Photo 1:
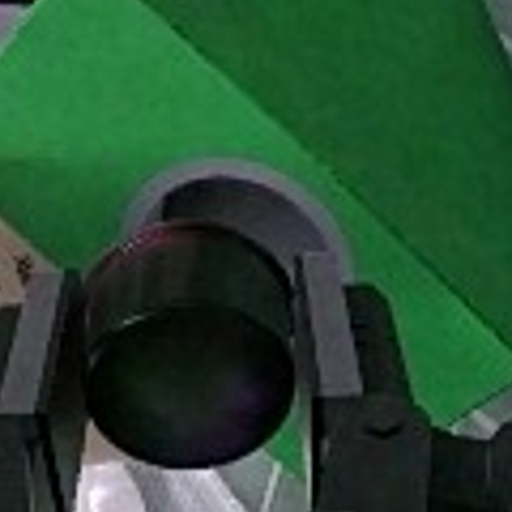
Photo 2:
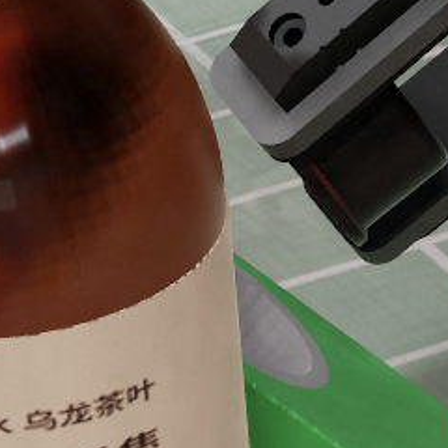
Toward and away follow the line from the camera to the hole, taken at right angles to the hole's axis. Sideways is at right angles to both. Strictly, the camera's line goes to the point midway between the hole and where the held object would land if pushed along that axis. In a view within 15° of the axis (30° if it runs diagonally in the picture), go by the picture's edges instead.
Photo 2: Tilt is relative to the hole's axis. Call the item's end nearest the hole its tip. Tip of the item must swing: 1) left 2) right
2
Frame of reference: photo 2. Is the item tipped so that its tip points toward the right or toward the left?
Its tip points toward the left.
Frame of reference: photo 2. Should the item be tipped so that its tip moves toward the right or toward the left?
Its tip should move toward the right.
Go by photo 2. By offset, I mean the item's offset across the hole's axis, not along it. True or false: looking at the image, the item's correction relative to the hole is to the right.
True
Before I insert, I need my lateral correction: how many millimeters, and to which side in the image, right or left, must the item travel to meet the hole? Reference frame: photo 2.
5.2 mm, right
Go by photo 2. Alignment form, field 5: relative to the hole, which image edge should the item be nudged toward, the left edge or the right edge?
Right edge
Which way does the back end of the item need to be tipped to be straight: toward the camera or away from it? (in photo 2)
The back end needs to be tipped toward the camera.
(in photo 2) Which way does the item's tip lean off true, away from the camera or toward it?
Toward
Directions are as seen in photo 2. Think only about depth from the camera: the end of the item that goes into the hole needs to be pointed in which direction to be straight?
Away from the camera
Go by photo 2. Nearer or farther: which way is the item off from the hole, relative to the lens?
Farther
